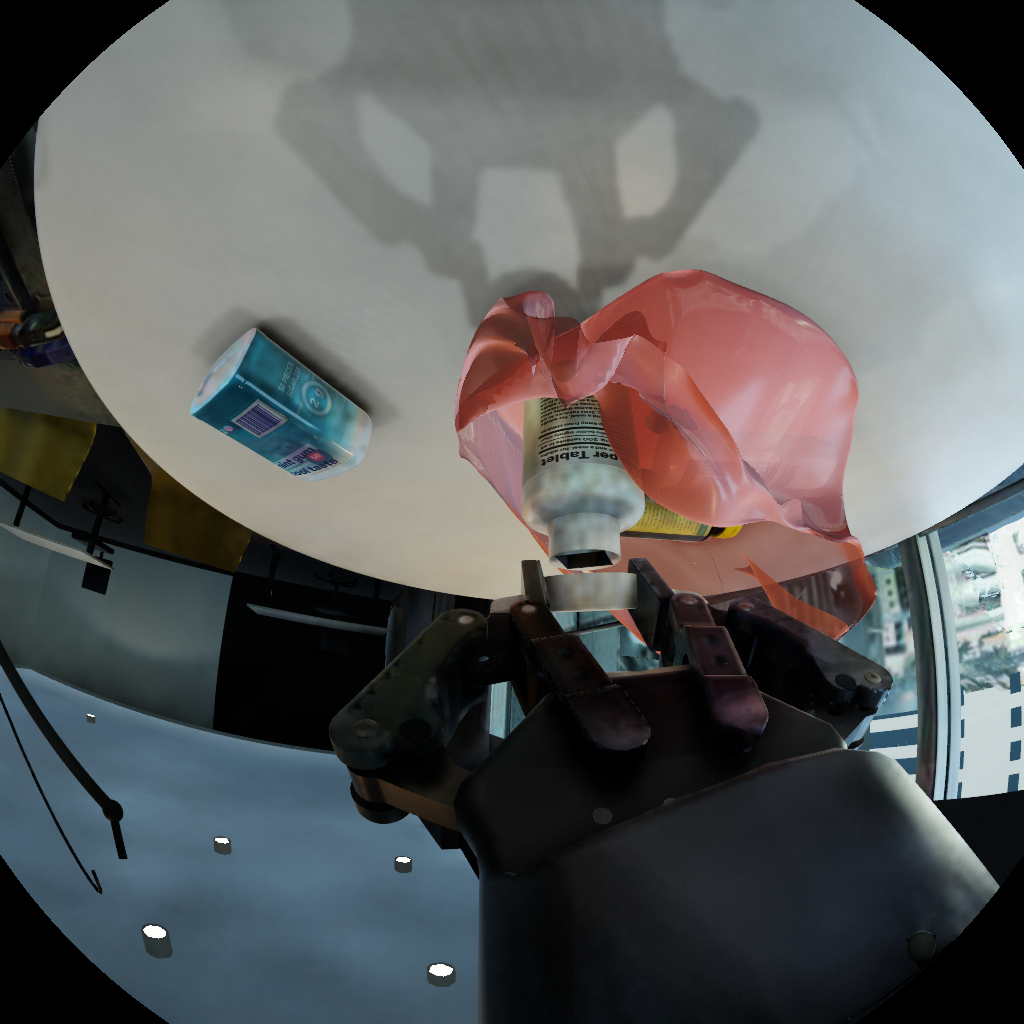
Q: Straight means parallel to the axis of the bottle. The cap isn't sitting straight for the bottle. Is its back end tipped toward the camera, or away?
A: Away
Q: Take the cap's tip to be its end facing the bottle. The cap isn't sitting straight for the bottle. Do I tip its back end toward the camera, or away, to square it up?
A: Toward
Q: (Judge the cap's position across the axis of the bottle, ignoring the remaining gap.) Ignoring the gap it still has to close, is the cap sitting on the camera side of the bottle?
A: Yes
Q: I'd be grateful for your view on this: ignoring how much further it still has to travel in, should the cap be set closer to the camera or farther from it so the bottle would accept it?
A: farther
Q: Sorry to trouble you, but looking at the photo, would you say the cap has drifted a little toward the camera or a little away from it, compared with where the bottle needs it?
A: toward
